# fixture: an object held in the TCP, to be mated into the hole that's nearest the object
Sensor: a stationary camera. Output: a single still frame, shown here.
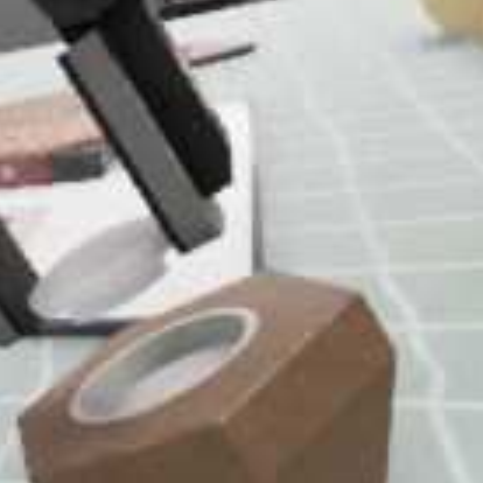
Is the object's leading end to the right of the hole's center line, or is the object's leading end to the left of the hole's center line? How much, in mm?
Right, 0.9 mm
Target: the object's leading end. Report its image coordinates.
[119, 293]
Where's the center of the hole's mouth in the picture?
[157, 363]
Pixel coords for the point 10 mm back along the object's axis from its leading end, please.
[90, 248]
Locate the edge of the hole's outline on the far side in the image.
[143, 341]
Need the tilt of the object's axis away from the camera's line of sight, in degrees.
78 degrees
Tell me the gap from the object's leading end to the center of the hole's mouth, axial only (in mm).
15.9 mm
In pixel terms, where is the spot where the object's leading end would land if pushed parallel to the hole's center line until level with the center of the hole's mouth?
[164, 365]
